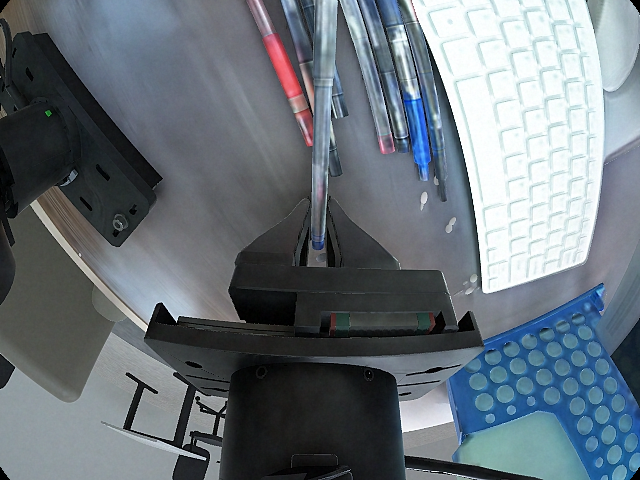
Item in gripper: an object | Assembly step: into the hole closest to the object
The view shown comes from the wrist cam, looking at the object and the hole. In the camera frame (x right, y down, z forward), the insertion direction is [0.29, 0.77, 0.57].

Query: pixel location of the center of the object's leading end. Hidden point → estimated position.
(317, 247)
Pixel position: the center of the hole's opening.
(323, 257)
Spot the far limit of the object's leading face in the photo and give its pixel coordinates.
(316, 243)
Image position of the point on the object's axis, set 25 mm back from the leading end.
(318, 213)
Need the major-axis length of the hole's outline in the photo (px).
14
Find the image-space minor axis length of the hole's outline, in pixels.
9
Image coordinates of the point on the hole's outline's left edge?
(316, 259)
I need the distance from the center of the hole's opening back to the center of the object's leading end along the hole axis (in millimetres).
11.4
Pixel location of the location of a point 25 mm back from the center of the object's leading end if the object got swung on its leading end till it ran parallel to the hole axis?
(305, 214)
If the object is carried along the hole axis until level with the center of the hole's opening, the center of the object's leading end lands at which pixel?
(322, 260)
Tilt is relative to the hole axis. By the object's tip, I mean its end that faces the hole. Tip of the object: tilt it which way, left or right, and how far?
18° to the right
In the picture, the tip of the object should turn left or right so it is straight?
right
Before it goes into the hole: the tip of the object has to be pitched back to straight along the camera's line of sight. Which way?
Toward the lens
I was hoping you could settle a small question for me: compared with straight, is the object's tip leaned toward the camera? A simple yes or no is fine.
No
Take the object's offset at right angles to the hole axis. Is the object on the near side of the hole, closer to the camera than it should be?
Yes
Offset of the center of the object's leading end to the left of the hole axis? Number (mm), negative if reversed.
0.8
